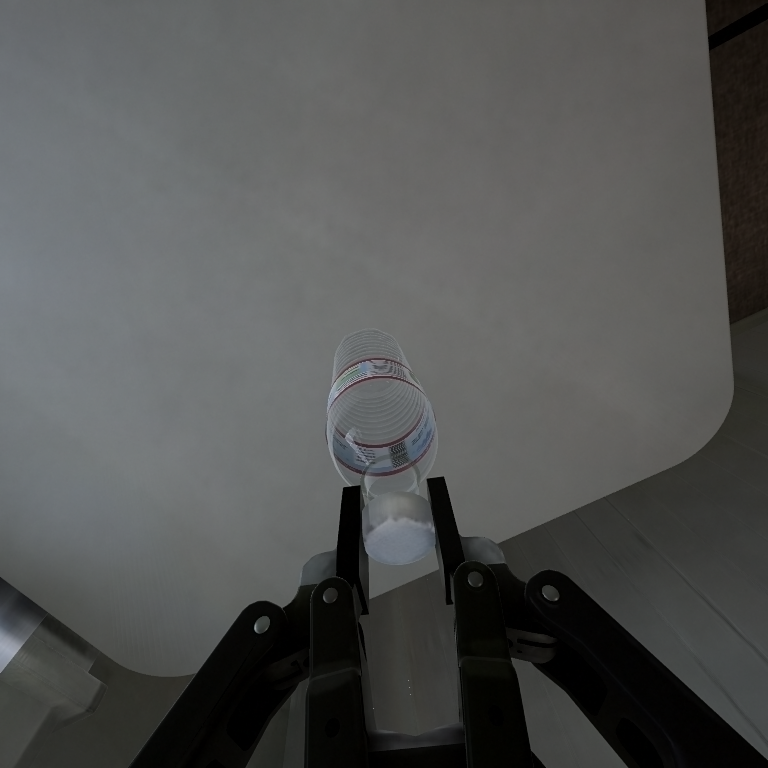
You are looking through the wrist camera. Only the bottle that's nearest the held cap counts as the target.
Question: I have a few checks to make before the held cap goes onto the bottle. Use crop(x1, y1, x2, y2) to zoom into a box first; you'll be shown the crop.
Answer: crop(300, 450, 440, 590)
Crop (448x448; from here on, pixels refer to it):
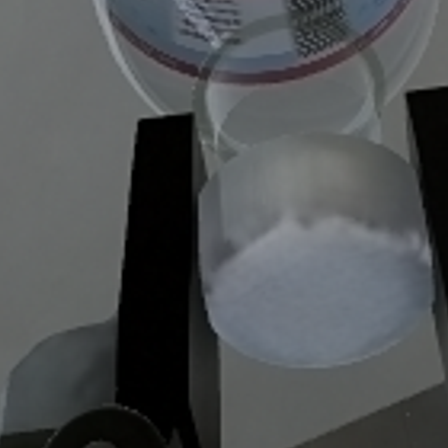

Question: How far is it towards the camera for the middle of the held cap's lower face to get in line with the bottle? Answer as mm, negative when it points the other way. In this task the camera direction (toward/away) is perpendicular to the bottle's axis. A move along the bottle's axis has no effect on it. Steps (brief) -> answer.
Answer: Leading end at (311, 213), bottle at (299, 146)
Gap along the axis ≈ 14.8 mm
Pushed straight on, it lands at (296, 134)
Its miss has a component of 12.4 px closer to the camera
Scale that way ≈ 6.05 px/mm
Offset = 12.4 / 6.05 = 2.0 mm
=> -2.0

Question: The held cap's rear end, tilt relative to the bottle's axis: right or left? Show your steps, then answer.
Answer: Leading end at (311, 213)
10 mm back along its center line: (318, 285)
If it were straight, that would be at (322, 277)
The difference has a component of 5.8 px left
At about 8.84 px/mm, that's 5.8 / 8.84 = 0.7 mm
Its rear end leans asin(0.7 / 10) = 4° that way, so its leading end points right
=> left

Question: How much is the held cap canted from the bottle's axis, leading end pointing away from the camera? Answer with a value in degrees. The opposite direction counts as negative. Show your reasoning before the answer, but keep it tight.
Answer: Leading end at (311, 213)
10 mm back along its center line: (318, 285)
If it were straight, that would be at (322, 277)
The difference has a component of 8.2 px farther from the camera
At about 6.7 px/mm, that's 8.2 / 6.7 = 1.2 mm
Its rear end leans asin(1.2 / 10) = 7° that way, so its leading end points closer to the camera
=> -7

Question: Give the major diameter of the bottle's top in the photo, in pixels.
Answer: 168

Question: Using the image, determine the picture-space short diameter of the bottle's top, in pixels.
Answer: 133

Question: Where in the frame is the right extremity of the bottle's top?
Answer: (381, 129)

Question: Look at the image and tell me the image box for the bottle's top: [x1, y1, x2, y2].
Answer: [215, 76, 382, 212]

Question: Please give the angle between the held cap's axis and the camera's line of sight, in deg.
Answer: 50

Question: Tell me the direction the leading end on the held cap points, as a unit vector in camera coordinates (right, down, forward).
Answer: [-0.05, -0.49, 0.87]
